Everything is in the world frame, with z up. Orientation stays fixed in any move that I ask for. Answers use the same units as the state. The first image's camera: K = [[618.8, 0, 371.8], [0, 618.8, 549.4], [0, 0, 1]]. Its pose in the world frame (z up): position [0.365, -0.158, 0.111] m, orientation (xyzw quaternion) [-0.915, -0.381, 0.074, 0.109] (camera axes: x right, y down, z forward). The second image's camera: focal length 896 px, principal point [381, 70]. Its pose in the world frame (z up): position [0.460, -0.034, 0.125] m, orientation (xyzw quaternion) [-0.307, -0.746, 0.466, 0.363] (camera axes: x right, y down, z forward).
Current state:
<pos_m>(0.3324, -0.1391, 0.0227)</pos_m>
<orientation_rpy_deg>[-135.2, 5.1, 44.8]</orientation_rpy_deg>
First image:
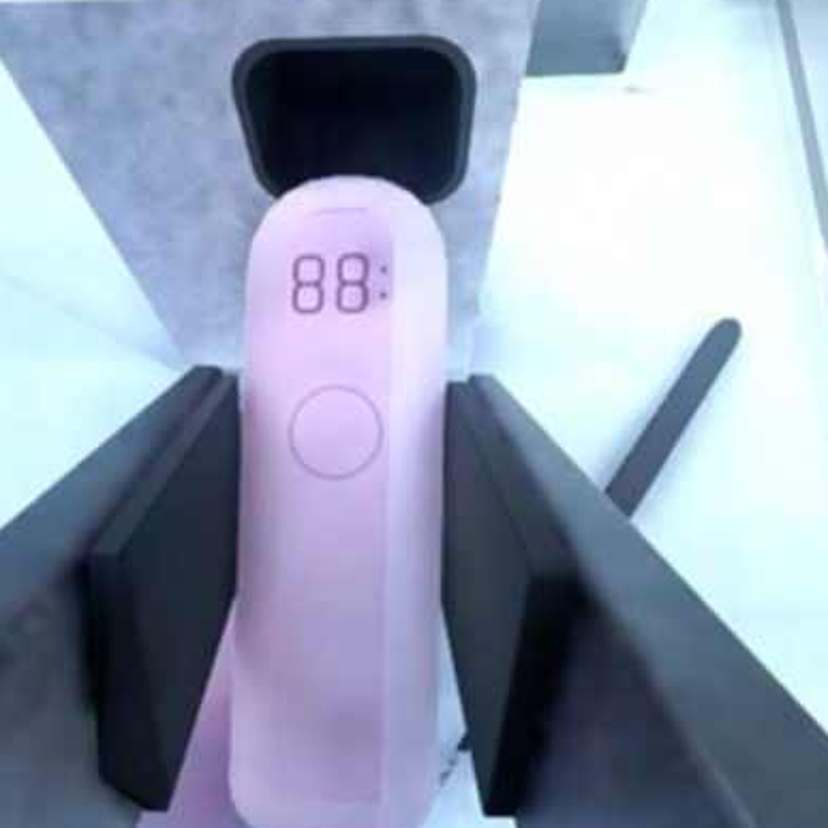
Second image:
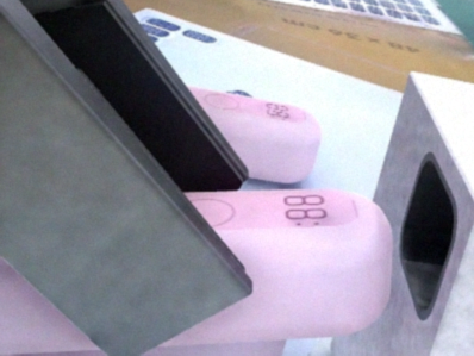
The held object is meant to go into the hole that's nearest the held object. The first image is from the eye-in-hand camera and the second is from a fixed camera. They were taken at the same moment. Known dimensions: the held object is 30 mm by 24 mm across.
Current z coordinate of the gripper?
0.0227 m

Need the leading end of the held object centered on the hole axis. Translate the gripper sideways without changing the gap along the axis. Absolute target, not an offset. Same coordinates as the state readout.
(0.3330, -0.1385, 0.0304)
